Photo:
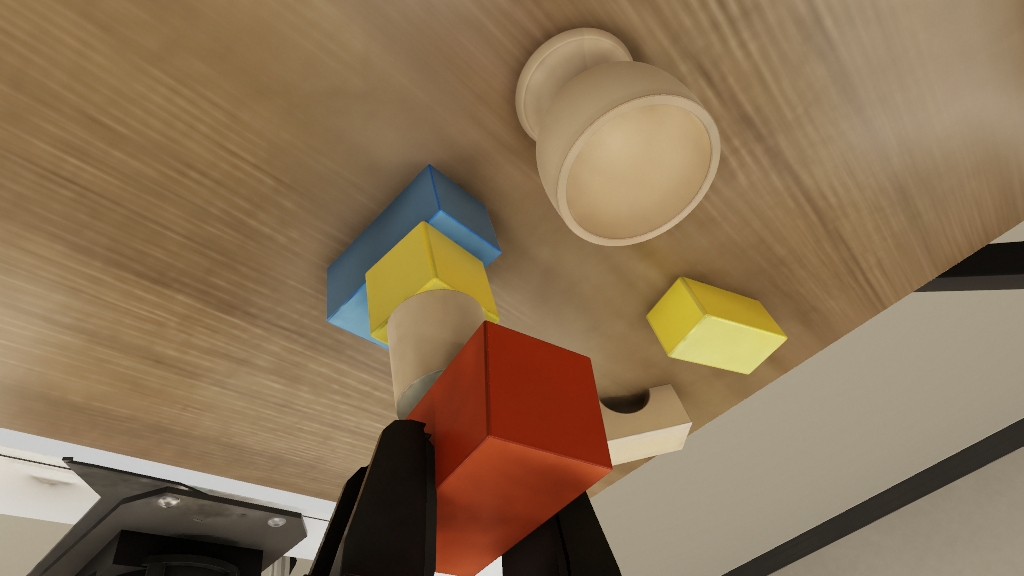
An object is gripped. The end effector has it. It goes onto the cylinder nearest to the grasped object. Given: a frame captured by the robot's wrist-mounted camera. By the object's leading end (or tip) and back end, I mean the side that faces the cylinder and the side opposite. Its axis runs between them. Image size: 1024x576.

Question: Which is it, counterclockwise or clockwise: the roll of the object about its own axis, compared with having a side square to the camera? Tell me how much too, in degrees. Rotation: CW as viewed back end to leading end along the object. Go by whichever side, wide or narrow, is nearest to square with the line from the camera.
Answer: clockwise, 29°

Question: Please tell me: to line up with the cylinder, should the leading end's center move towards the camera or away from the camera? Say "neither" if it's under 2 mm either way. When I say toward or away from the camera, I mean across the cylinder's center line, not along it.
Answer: away

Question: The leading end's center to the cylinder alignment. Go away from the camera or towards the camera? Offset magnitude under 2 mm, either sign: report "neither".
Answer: away

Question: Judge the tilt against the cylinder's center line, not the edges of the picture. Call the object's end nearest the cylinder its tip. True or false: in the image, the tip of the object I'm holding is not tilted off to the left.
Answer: True

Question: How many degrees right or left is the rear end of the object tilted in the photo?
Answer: 10° left.

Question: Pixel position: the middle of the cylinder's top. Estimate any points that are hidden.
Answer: (452, 403)

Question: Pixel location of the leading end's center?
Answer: (476, 409)

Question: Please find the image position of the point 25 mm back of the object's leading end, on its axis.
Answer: (478, 502)

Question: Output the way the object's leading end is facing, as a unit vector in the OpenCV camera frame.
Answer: [-0.07, -0.68, 0.73]

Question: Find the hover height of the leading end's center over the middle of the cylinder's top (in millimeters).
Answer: 6.4 mm

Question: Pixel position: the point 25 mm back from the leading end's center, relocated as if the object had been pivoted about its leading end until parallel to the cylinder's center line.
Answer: (496, 499)

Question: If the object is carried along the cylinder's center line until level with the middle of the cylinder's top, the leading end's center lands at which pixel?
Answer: (471, 389)
